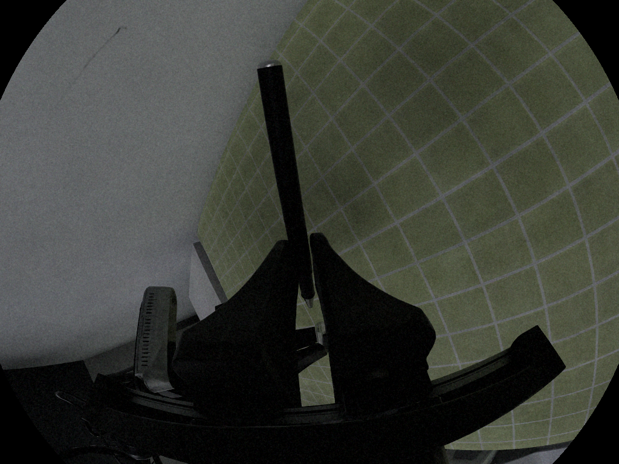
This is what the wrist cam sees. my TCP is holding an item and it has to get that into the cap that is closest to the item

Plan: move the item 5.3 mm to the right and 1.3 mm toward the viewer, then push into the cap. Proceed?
Yes. It's already straight, so go ahead.

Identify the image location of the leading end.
[310, 306]

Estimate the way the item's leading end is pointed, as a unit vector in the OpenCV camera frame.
[0.10, 0.75, 0.66]

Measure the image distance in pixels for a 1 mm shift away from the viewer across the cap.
1.2

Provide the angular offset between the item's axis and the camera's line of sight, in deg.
30.7

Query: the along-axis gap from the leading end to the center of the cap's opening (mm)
30.9

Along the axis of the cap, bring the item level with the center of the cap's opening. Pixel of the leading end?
[314, 326]
